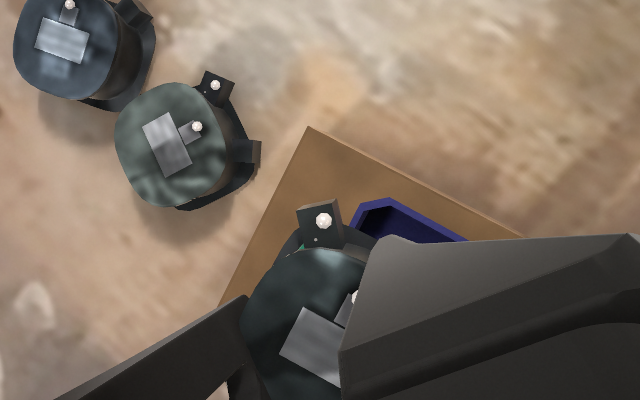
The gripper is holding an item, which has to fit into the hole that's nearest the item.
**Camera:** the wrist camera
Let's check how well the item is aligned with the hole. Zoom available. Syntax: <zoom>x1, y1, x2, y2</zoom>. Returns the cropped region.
<zoom>210, 50, 560, 400</zoom>
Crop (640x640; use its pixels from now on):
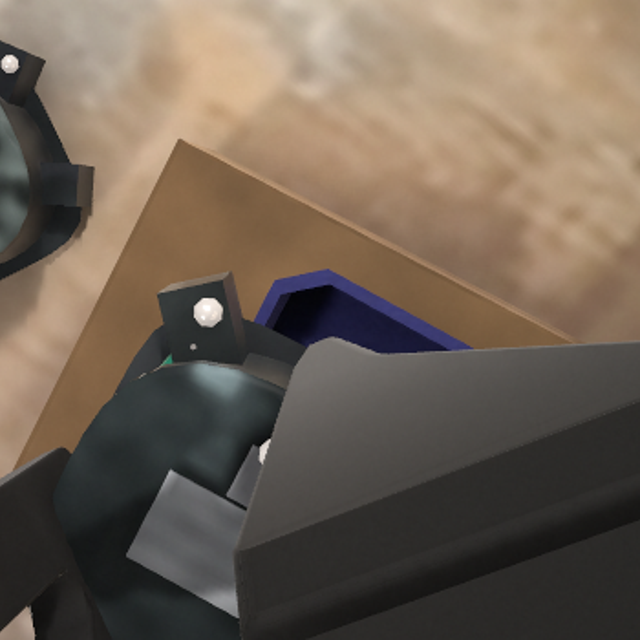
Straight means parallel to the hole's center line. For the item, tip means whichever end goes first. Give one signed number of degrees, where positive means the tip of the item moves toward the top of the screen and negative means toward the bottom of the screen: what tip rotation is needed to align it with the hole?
-3.7
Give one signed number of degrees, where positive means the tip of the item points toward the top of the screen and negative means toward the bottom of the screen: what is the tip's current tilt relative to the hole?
3.7
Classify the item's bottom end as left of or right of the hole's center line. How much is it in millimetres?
left, 7.1 mm
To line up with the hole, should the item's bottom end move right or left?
right
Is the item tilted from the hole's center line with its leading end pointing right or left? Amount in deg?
left, 3.8 degrees
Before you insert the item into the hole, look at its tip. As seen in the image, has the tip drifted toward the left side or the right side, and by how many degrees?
The left side, 3.8 degrees
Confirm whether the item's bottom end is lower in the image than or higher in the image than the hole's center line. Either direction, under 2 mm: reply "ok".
higher
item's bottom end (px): (256, 473)
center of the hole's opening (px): (347, 446)
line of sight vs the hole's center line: 12.3 degrees
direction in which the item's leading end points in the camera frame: [0.15, -0.11, 0.98]
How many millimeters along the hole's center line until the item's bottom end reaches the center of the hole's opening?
Hard to tell from nearly end-on: roughly 27 to 44 mm. A look from the side would help.
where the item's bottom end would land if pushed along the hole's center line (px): (297, 417)
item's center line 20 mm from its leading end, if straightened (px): (221, 520)
